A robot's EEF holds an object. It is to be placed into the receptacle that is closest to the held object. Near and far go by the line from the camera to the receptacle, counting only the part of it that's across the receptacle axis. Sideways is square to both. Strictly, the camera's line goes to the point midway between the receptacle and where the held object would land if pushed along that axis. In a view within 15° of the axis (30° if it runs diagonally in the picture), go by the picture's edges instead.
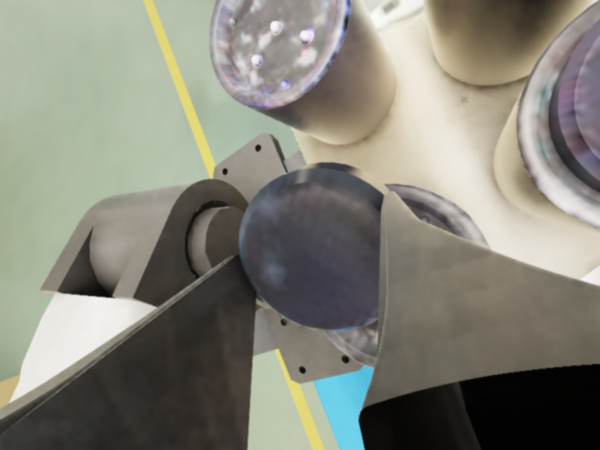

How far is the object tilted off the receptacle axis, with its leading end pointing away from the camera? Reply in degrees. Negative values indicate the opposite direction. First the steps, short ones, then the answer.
Leading end at (327, 241)
10 mm back along its center line: (321, 251)
If it were straight, that would be at (315, 244)
The difference has a component of 1.1 px towards the camera
At about 2.63 px/mm, that's 1.1 / 2.63 = 0.4 mm
Its back end leans asin(0.4 / 10) = 2° that way, so its leading end points away from the camera
Answer: +2
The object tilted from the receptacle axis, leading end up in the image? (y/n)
yes
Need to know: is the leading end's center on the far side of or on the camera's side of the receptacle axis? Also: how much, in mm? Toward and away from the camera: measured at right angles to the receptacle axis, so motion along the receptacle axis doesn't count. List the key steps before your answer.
Leading end at (327, 241), receptacle at (385, 280)
Gap along the axis ≈ 9.9 mm
Pushed straight in, it lands at (336, 238)
Its miss has a component of 24.3 px away from the camera
Scale that way ≈ 2.45 px/mm
Offset = 24.3 / 2.45 = 9.9 mm
Answer: far side, 9.9 mm
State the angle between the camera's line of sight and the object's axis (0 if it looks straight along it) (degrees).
24°
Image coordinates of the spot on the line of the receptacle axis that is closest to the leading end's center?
(378, 286)
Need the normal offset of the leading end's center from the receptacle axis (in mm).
24.4 mm
